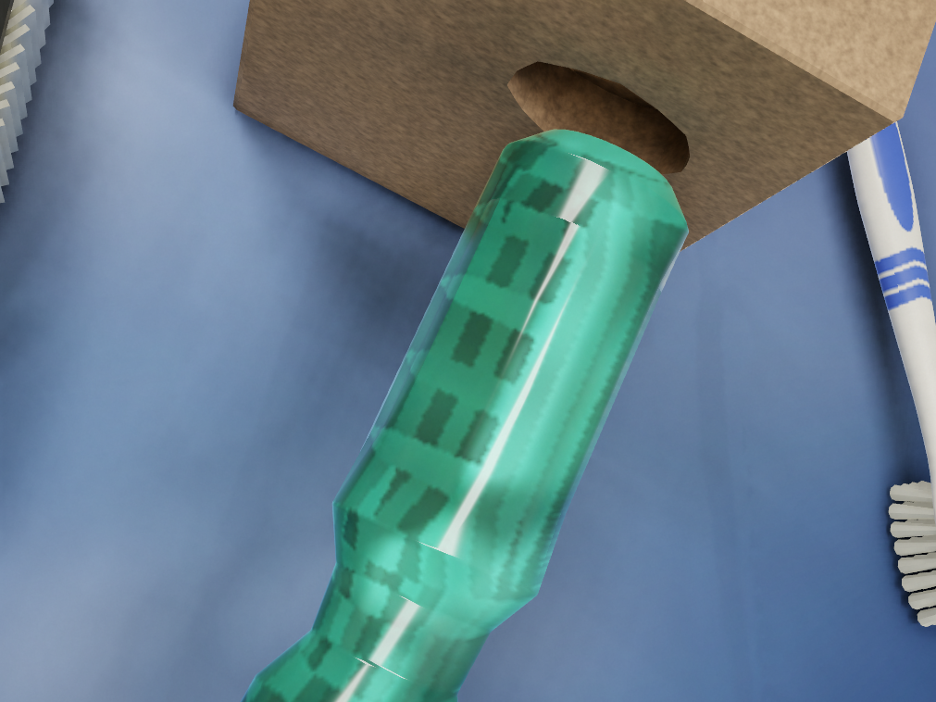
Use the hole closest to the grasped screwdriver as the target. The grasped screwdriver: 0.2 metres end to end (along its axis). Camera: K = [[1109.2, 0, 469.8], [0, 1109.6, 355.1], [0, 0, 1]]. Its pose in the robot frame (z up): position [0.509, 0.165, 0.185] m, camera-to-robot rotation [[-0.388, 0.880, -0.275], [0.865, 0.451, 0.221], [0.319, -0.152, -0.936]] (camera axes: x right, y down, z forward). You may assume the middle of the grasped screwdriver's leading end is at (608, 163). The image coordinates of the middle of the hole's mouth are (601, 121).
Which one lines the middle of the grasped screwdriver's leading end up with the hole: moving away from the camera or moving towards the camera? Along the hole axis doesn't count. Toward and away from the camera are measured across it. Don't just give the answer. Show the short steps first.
Leading end at (608, 163), hole at (601, 121)
Gap along the axis ≈ 9.4 mm
Pushed straight in, it lands at (635, 100)
Its miss has a component of 33.0 px towards the camera
Scale that way ≈ 4.08 px/mm
Offset = 33.0 / 4.08 = 8.1 mm
Answer: Away
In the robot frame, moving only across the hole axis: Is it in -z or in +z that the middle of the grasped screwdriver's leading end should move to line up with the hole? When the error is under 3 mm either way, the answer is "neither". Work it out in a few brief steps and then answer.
Move right ≈ -2.9 mm, along [0.00, 0.96, 0.27]
Move away from the camera ≈ 8.1 mm, along [0.00, 0.27, -0.96]
z: -2.9 × 0.27 + 8.1 × -0.96 = -8.6 mm
Answer: -z
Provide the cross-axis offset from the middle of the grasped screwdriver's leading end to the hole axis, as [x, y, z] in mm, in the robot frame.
[0.0, -0.6, -8.6]
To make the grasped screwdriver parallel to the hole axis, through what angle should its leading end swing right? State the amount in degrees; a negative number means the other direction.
0
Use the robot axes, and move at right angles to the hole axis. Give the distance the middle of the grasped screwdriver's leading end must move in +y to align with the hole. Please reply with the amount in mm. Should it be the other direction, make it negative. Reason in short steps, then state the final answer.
Move right ≈ -2.9 mm, along [0.00, 0.96, 0.27]
Move away from the camera ≈ 8.1 mm, along [0.00, 0.27, -0.96]
y: -2.9 × 0.96 + 8.1 × 0.27 = -0.6 mm
Answer: -0.6
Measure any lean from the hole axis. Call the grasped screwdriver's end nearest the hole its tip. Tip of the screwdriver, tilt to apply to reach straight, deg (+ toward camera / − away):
-7°
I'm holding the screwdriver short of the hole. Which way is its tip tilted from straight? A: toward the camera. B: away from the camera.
A
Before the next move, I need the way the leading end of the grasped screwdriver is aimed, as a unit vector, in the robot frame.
[-0.99, -0.03, 0.13]
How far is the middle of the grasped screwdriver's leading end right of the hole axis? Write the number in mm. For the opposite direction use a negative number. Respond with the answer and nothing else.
2.9
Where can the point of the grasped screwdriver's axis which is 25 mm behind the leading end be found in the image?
(527, 348)
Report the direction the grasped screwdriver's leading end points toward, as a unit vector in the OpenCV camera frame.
[0.40, -0.90, 0.15]
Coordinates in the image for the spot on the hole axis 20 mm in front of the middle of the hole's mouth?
(544, 252)
